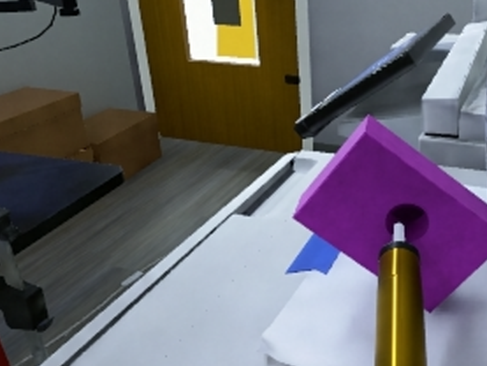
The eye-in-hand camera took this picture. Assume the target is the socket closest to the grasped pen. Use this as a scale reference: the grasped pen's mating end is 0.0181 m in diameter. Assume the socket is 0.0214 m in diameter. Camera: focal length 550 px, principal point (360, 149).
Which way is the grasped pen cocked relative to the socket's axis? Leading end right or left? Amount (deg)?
left, 2°
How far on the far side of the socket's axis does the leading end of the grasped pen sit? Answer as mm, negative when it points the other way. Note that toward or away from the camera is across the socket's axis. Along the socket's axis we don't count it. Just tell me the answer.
0.6
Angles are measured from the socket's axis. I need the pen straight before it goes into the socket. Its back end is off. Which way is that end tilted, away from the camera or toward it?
Away from the camera.
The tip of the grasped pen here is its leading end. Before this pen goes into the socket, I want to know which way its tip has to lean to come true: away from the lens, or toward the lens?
Away from the lens
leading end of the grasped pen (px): (398, 226)
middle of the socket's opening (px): (407, 222)
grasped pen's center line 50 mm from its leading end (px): (399, 307)
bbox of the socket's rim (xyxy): [385, 203, 429, 241]
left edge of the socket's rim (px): (385, 221)
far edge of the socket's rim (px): (406, 241)
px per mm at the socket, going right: 2.0
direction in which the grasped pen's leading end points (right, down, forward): [0.05, -0.54, 0.84]
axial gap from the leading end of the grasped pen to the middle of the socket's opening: 3.1 mm
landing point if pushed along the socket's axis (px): (398, 223)
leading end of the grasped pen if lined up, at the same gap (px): (407, 226)
